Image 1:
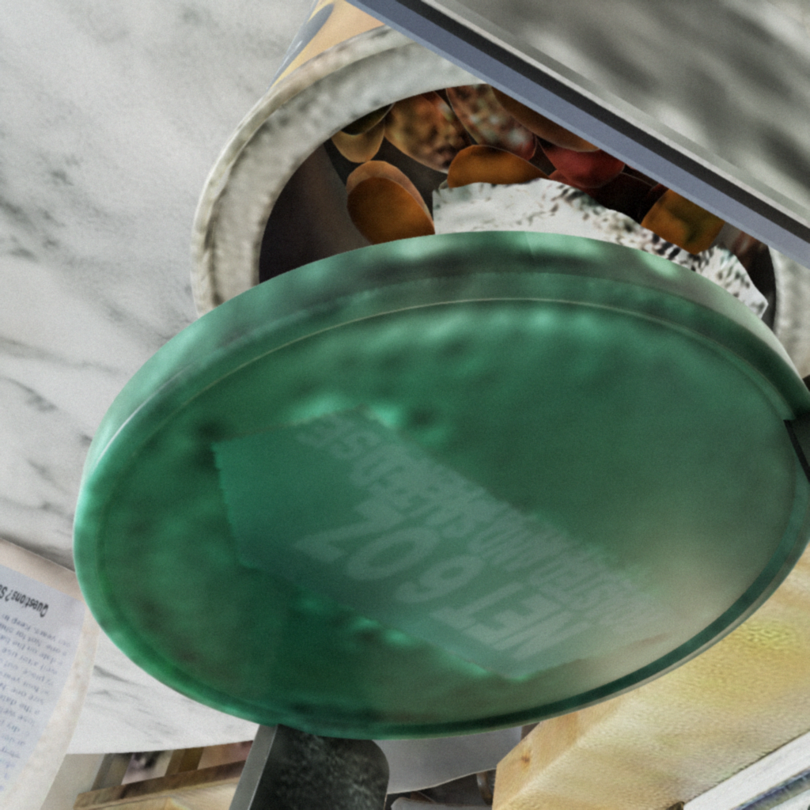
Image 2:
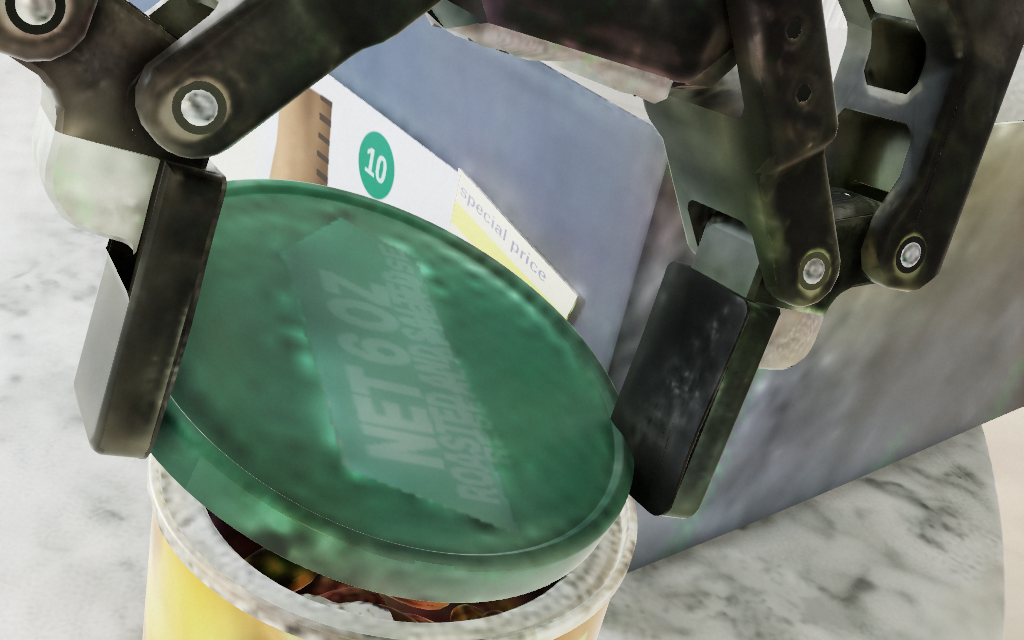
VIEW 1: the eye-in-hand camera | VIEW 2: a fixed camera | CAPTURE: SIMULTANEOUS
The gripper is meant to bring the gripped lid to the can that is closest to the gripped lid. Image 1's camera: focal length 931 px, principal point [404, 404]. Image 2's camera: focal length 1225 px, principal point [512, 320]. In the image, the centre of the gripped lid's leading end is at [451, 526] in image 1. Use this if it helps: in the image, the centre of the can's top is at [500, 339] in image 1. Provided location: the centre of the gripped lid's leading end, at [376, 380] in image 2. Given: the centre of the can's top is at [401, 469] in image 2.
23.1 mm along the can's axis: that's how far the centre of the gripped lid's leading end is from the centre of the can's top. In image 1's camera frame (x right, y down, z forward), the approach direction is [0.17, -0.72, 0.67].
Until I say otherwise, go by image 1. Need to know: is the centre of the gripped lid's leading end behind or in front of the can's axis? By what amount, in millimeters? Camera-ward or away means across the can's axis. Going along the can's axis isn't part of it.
11.1 mm behind
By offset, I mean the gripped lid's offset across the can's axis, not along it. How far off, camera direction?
11.1 mm too far from the camera.
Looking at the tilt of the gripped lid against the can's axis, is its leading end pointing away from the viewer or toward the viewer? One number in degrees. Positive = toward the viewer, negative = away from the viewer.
-3
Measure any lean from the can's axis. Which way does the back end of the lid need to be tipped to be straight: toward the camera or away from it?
The back end needs to be tipped away from the camera.
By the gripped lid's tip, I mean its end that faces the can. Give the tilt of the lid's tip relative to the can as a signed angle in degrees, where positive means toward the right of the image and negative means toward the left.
-15°
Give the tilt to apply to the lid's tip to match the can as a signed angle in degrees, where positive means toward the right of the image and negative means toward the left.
+15°
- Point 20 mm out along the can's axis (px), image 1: [483, 454]
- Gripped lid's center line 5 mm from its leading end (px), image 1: [456, 559]
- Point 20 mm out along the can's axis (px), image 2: [420, 375]
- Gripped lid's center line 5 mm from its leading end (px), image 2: [389, 358]
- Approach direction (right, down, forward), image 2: [-0.21, 0.85, 0.48]
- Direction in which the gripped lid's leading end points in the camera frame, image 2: [-0.45, 0.74, 0.50]
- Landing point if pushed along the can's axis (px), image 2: [355, 493]
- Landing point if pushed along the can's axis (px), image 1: [473, 393]
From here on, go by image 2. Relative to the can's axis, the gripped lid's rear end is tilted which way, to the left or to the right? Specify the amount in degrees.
15 degrees right
